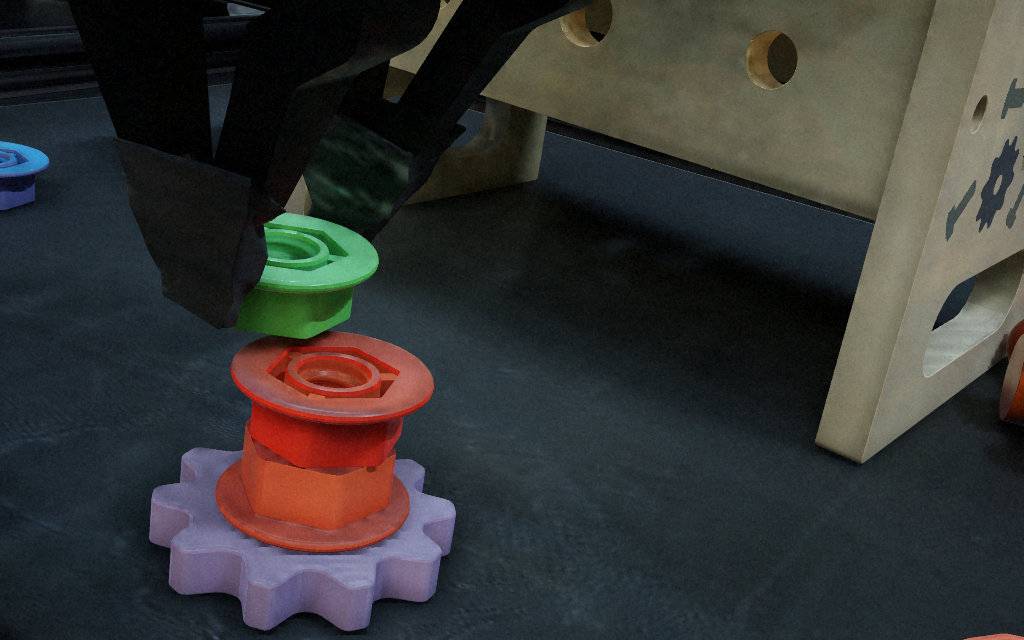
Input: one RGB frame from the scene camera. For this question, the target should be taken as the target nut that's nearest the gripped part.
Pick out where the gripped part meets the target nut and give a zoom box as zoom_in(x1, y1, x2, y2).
zoom_in(50, 150, 500, 600)
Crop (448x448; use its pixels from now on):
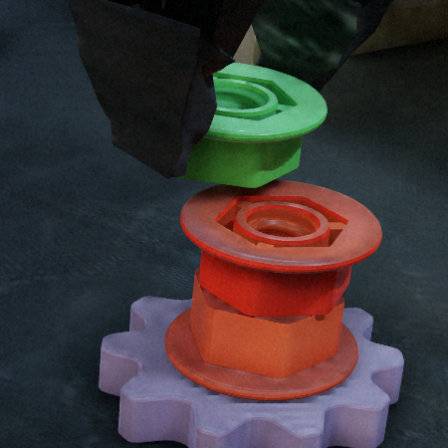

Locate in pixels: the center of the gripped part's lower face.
(226, 157)

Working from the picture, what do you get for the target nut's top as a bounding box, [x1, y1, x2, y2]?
[181, 177, 382, 263]

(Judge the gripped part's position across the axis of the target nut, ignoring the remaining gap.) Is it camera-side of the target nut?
No.

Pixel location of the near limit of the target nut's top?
(281, 262)

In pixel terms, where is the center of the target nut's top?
(283, 217)

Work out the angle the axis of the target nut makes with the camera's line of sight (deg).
65 degrees

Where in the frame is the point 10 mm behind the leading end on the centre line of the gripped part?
(231, 107)

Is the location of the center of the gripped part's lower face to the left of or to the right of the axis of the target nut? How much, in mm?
Left, 11 mm

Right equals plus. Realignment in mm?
11 mm

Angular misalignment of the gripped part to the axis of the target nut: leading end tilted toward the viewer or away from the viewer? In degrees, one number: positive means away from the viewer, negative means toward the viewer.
2

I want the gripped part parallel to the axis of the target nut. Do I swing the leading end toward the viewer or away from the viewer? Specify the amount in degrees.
Toward, 2 degrees

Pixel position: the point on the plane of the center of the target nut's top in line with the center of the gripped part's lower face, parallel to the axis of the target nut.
(225, 169)

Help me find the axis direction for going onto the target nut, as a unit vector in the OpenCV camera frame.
[-0.16, 0.92, 0.36]

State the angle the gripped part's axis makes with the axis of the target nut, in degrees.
2 degrees
